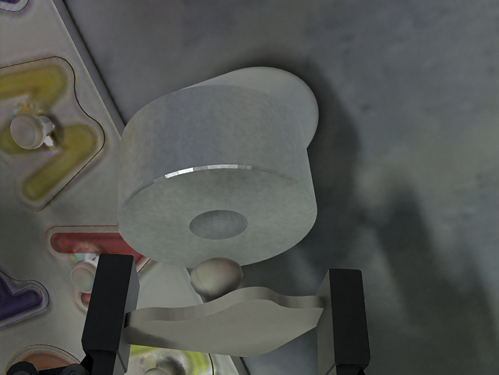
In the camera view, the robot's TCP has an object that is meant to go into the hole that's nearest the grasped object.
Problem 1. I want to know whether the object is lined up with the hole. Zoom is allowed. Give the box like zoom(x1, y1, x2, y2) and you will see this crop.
zoom(130, 110, 330, 310)
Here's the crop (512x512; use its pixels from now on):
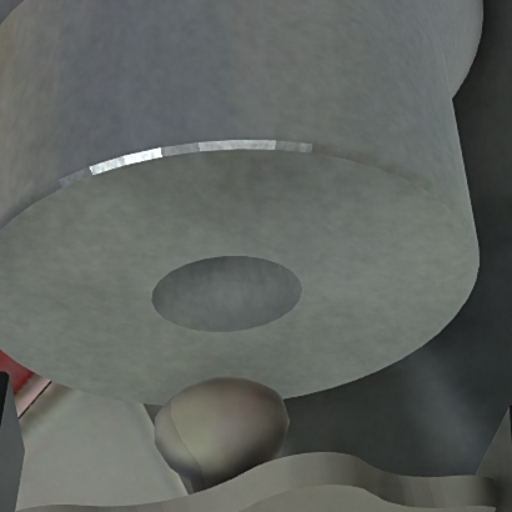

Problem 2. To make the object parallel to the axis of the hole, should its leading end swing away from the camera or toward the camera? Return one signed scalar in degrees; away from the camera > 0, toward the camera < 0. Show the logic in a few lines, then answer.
If it were straight, the object would be seen about 64° from end-on
It's seen about 62° from end-on
Its tail end leans 64 - 62 = 2° toward the camera, so its leading end points away from the camera
Final answer: -2

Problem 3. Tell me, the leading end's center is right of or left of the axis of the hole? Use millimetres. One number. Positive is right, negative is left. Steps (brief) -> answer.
Leading end at (215, 393), hole at (227, 295)
Gap along the axis ≈ 12.7 mm
Pushed straight in, it lands at (208, 277)
Its miss has a component of 17.0 px left
Scale that way ≈ 10.07 px/mm
Offset = 17.0 / 10.07 = 1.7 mm
Final answer: -1.7

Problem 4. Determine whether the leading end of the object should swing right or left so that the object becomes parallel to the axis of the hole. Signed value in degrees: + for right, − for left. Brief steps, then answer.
Leading end at (215, 393)
10 mm back along its center line: (232, 491)
If it were straight, that would be at (222, 493)
The difference has a component of 10.5 px right
At about 11.15 px/mm, that's 10.5 / 11.15 = 0.9 mm
Its tail end leans asin(0.9 / 10) = 5° that way, so its leading end points left
Final answer: 5

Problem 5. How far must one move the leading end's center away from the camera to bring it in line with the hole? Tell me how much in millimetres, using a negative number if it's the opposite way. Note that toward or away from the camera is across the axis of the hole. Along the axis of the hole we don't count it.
3.8
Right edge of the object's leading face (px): (272, 384)
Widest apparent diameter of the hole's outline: 151 px
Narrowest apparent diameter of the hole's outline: 76 px
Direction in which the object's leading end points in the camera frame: [-0.18, -0.80, 0.57]
